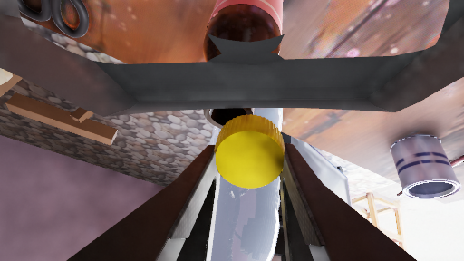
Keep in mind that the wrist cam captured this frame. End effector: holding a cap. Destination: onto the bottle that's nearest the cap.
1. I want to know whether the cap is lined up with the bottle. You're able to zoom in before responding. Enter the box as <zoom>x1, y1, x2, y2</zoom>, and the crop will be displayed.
<zoom>160, 20, 340, 200</zoom>
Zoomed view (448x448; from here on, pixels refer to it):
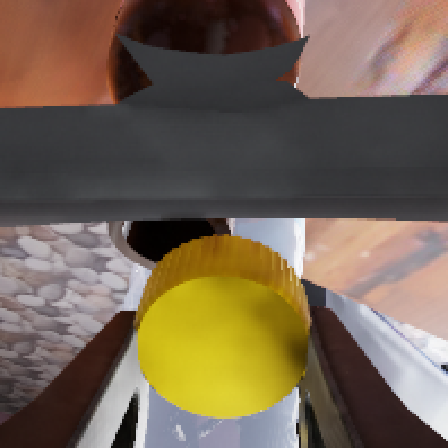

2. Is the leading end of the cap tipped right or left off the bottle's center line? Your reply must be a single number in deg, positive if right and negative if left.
0

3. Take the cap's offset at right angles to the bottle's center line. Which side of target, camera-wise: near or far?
Far.

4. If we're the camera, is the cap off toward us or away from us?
away from us

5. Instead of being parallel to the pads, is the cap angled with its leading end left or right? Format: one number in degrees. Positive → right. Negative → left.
0

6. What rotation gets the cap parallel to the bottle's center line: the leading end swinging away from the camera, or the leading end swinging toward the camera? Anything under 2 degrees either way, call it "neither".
toward

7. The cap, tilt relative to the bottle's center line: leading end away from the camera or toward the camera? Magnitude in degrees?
26 degrees away

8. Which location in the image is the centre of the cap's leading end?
[223, 309]

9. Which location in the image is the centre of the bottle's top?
[169, 236]

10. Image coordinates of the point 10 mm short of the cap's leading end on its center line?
[222, 338]

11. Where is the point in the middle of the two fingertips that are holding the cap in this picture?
[223, 330]

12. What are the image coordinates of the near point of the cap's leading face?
[237, 235]

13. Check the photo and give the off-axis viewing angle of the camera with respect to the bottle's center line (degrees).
50

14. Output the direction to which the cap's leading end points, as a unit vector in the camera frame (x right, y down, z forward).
[0.09, -0.46, 0.89]

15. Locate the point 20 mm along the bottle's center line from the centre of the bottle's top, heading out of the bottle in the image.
[152, 320]

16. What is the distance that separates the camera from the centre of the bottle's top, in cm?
11.8 cm

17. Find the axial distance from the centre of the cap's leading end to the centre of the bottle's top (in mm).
13.5

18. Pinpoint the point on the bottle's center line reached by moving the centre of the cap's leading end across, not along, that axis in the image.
[158, 290]

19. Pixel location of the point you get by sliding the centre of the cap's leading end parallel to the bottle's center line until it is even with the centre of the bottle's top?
[229, 254]
